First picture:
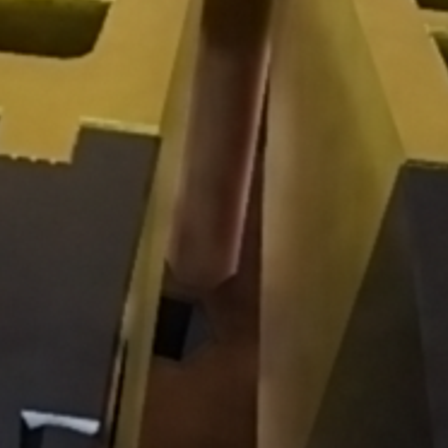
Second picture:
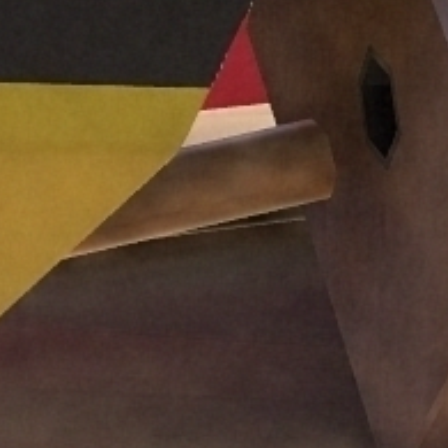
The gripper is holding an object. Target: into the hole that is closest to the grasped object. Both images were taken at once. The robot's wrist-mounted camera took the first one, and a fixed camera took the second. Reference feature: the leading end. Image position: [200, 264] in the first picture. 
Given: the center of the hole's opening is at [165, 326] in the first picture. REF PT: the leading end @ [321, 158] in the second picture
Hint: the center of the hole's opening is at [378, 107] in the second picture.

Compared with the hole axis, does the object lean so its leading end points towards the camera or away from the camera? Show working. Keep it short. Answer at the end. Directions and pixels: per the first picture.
Leading end at [200, 264]
20 mm back along its center line: [221, 115]
If it were straight, that would be at [233, 127]
The difference has a component of 10.1 px away from the camera
At about 6.54 px/mm, that's 10.1 / 6.54 = 1.5 mm
Its back end leans asin(1.5 / 20) = 4° that way, so its leading end points towards the camera
=> towards
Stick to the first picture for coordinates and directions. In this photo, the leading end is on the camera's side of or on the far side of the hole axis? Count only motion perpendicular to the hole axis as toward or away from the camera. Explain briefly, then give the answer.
The first picture: leading end at [200, 264], hole at [165, 326]
The second picture: leading end at [321, 158], hole at [378, 107]
Let g be the gap along the axis, d the offset away from the first picture's camera, and s the offset to the right in the first picture
s ≈ 2.3 mm
In the first picture it looks 7.4 mm out along the axis: 0.65 g + 0.76 d - 0.01 s = 7.4
In the second picture it looks 6.1 mm out along the axis: 0.94 g + 0.13 d + 0.31 s = 6.1
Solving: g = 5.0 mm, d = 5.5 mm
=> far side
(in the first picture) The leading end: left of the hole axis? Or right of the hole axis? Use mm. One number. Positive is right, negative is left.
2.3
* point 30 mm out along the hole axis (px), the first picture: [210, 118]
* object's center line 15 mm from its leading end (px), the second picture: [173, 191]
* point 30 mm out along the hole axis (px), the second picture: [61, 141]
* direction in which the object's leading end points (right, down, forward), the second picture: [0.90, -0.27, 0.35]
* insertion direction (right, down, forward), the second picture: [0.93, -0.17, 0.34]
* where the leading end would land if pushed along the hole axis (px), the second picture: [368, 152]
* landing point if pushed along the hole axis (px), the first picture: [193, 294]
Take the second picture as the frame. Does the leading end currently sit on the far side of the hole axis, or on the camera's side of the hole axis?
far side
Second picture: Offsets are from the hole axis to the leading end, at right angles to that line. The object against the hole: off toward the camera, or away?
away
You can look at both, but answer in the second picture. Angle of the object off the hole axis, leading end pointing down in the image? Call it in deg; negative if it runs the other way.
-6
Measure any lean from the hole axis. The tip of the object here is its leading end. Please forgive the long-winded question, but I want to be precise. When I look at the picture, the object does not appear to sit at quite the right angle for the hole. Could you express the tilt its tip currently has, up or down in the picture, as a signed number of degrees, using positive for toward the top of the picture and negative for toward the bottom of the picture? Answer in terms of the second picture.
+6°
